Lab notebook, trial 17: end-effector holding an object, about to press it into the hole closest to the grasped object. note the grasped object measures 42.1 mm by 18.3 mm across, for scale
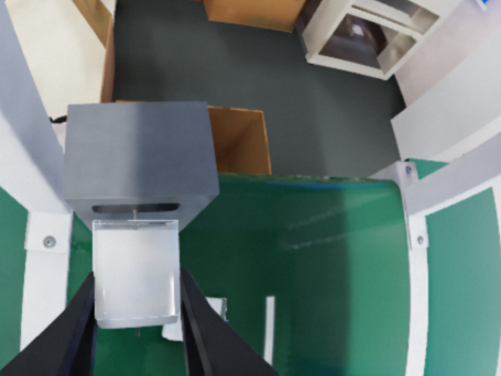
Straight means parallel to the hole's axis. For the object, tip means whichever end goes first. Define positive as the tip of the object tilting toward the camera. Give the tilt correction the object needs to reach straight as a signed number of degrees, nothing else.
-3
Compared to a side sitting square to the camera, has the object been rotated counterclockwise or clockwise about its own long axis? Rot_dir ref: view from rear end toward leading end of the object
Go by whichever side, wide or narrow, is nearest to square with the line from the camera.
Clockwise
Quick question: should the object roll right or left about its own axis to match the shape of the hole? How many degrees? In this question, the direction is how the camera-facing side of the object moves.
Left, 12 degrees
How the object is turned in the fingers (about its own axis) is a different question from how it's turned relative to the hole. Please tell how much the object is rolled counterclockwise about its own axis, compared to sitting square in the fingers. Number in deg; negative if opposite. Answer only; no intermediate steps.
-15
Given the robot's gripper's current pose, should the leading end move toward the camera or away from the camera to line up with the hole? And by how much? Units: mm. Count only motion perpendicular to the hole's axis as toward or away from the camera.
Hard to tell from this view: probably between 9 mm toward and 3 mm away. A closer look or another angle would help.
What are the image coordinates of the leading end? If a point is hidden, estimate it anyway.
(134, 209)
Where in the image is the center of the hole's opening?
(135, 208)
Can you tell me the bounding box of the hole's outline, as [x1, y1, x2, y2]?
[91, 203, 180, 213]
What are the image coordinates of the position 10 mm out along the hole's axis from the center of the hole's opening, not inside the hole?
(136, 228)
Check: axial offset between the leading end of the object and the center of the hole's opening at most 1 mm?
Yes
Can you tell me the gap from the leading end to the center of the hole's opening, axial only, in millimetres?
0 mm
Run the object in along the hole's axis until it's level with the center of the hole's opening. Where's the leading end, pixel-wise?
(134, 209)
